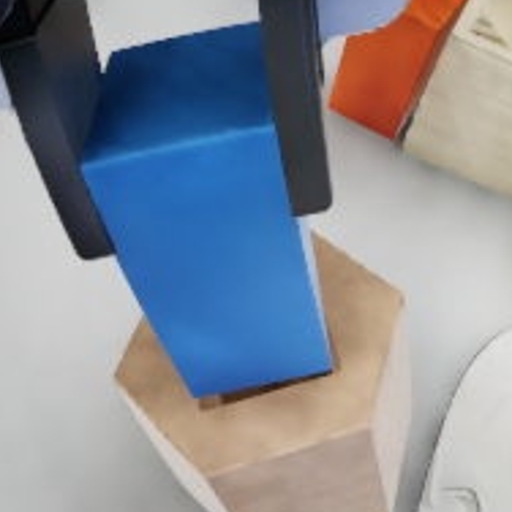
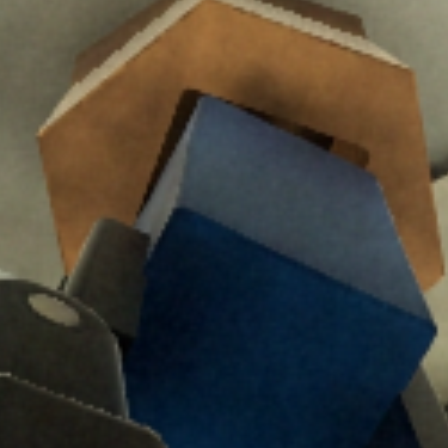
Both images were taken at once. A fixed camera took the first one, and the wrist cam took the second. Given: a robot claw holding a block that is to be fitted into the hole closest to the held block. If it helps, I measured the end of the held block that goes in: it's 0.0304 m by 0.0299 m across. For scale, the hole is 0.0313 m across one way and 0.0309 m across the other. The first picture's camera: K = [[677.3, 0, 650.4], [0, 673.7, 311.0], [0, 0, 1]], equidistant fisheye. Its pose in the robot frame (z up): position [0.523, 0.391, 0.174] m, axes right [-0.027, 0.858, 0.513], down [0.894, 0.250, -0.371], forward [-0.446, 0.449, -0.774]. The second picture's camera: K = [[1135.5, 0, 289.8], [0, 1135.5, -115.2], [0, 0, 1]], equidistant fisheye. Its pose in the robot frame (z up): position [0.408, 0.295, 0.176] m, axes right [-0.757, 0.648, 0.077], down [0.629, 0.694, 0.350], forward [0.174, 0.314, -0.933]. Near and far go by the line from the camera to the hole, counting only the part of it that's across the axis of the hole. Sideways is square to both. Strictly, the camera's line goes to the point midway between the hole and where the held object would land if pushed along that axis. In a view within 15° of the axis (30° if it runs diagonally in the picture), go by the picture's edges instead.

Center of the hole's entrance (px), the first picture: (256, 332)
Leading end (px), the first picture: (256, 325)
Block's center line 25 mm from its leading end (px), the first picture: (226, 242)
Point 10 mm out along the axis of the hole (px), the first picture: (246, 301)
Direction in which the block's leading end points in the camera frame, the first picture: [-0.23, 0.60, 0.77]
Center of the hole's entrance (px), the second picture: (244, 211)
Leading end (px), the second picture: (247, 218)
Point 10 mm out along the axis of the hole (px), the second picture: (248, 228)
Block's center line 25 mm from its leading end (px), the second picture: (246, 273)
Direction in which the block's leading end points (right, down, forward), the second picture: [-0.03, 0.00, 1.00]
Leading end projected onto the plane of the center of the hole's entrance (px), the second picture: (247, 214)
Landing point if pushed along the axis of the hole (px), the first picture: (258, 333)
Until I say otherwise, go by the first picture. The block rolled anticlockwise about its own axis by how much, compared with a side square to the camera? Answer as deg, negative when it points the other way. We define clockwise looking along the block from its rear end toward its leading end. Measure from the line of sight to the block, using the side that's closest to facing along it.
-13
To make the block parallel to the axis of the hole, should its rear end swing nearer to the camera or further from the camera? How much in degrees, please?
Further, 3°
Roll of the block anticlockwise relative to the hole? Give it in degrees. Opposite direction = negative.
-7
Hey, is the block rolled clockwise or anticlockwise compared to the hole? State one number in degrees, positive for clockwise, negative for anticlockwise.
7
